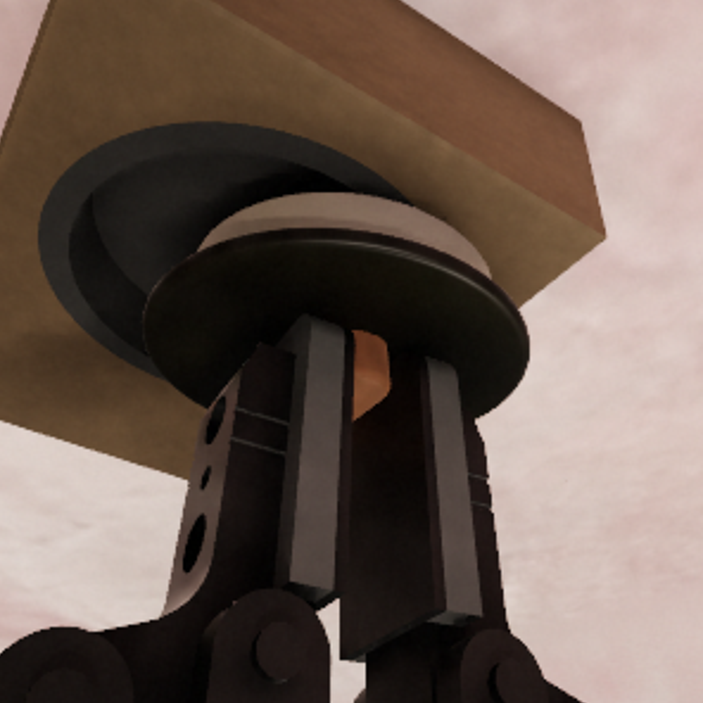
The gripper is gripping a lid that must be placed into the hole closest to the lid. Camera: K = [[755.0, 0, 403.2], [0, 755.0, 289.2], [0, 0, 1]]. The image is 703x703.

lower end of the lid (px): (344, 292)
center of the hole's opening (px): (248, 289)
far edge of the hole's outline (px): (239, 387)
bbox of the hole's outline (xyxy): [68, 150, 419, 389]
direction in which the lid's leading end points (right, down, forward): [0.03, -0.80, 0.59]
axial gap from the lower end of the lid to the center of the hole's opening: 4.0 mm
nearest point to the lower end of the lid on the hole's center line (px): (244, 307)
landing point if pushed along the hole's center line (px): (346, 275)
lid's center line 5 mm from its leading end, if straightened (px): (341, 315)
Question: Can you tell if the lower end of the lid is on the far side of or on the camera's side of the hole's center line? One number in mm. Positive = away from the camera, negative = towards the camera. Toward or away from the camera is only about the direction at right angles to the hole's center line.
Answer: -7.7
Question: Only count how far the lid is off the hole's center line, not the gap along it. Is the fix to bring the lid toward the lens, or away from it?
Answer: Away from the lens, 7.7 mm.
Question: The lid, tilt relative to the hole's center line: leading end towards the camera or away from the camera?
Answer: towards
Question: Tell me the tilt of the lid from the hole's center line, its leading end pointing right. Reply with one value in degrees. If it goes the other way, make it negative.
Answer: -1.2
